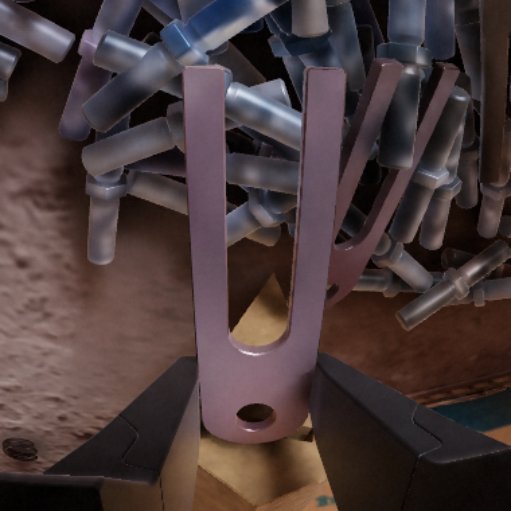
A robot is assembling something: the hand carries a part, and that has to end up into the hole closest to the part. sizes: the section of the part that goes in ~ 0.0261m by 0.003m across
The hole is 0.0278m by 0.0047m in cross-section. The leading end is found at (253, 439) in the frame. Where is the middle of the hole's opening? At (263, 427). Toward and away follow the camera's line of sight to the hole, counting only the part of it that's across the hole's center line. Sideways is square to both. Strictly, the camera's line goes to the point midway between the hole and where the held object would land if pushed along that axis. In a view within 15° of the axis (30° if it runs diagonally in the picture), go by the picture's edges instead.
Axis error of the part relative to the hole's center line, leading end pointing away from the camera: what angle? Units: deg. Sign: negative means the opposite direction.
-7
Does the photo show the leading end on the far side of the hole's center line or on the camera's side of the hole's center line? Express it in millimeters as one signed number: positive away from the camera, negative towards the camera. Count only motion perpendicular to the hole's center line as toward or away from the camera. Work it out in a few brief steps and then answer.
Leading end at (253, 439), hole at (263, 427)
Gap along the axis ≈ 3.6 mm
Pushed straight in, it lands at (250, 445)
Its miss has a component of 22.5 px towards the camera
Scale that way ≈ 3.23 px/mm
Offset = 22.5 / 3.23 = 7.0 mm
=> -7.0
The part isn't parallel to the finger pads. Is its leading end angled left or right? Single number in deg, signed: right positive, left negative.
+1
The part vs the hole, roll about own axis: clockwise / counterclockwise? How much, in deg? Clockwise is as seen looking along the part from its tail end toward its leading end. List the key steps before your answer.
Across its leading end, its midline runs from (227, 440) to (279, 438)
Matched to the hole, that would run from (227, 438) to (280, 440)
So it's rolled about 7° counterclockwise
=> counterclockwise, 7 degrees
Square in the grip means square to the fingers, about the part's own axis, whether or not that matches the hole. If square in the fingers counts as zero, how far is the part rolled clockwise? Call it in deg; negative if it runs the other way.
+1
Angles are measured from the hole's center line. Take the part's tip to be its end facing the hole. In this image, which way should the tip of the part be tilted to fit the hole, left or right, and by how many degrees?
Left, 14 degrees
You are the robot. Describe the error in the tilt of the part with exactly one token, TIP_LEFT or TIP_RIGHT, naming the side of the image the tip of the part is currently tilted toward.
TIP_RIGHT
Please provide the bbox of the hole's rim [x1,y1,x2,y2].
[211, 410, 313, 442]
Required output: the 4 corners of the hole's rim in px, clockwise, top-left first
(213, 410), (313, 427), (313, 442), (211, 426)
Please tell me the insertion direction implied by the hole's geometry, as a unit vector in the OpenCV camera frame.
[-0.17, 0.68, 0.72]
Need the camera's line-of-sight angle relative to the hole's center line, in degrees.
32 degrees
